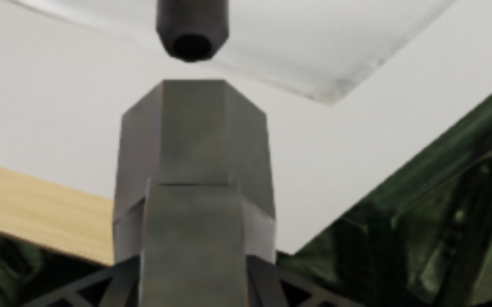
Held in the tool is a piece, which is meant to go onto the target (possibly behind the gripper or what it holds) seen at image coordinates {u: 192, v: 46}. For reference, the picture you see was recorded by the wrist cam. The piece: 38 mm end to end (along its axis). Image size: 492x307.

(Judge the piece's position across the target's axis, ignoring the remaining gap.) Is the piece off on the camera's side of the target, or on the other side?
the other side
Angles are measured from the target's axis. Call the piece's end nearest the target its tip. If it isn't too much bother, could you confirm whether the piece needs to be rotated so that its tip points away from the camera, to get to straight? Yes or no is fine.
No
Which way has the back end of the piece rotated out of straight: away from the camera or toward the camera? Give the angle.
Toward the camera, 17°
